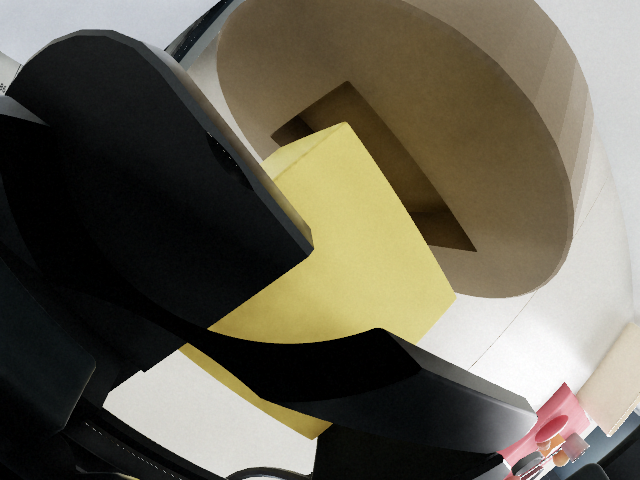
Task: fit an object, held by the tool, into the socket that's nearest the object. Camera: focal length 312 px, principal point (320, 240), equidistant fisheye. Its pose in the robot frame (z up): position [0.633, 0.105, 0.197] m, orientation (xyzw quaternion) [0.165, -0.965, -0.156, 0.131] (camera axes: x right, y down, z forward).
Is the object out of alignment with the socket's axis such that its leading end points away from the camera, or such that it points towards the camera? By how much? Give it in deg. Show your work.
If it were straight, the object would be seen about 69° from end-on
It's seen about 72° from end-on
Its tail end leans 72 - 69 = 3° away from the camera, so its leading end points towards the camera
Answer: 3° towards

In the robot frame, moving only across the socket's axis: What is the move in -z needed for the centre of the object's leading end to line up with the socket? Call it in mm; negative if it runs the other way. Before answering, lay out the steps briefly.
Move right ≈ -4.8 mm, along [-0.88, 0.26, 0.39]
Move away from the camera ≈ -3.3 mm, along [-0.24, 0.45, -0.86]
z: -4.8 × 0.39 + -3.3 × -0.86 = 1.0 mm
Answer: -1.0

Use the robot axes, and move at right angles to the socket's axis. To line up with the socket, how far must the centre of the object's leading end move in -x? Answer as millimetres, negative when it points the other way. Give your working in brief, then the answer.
Move right ≈ -4.8 mm, along [-0.88, 0.26, 0.39]
Move away from the camera ≈ -3.3 mm, along [-0.24, 0.45, -0.86]
x: -4.8 × -0.88 + -3.3 × -0.24 = 5.0 mm
Answer: -5.0

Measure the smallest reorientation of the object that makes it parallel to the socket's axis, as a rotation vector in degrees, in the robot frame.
[5, -5, 6]

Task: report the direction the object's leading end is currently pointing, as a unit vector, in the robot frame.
[-0.52, -0.82, -0.23]

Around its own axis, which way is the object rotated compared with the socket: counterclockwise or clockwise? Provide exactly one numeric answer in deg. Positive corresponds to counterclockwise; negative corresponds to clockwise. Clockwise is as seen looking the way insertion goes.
0

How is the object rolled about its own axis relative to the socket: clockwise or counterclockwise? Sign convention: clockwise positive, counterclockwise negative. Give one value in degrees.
0

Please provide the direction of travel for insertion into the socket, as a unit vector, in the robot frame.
[-0.40, -0.85, -0.34]

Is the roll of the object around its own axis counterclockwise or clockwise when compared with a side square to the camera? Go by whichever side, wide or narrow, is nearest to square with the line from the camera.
clockwise

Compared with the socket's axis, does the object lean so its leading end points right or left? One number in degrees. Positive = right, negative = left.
+9

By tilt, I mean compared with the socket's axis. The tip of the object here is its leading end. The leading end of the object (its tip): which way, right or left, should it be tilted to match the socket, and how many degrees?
Left, 9°

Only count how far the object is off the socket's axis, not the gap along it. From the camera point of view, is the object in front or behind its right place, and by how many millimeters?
Behind, 3.3 mm

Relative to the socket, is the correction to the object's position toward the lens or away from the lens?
Toward the lens

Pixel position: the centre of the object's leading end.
(359, 211)

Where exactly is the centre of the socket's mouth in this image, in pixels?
(362, 183)

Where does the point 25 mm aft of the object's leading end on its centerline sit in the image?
(304, 263)

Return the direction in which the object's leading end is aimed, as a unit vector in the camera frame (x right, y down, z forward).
[0.72, -0.68, 0.16]

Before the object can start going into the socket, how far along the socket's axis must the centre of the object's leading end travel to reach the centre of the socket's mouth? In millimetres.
6.8 mm

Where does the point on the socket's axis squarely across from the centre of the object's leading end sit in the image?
(350, 199)

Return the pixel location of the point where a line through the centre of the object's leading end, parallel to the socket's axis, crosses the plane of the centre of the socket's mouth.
(371, 196)

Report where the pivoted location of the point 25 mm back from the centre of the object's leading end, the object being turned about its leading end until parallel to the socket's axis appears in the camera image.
(313, 271)
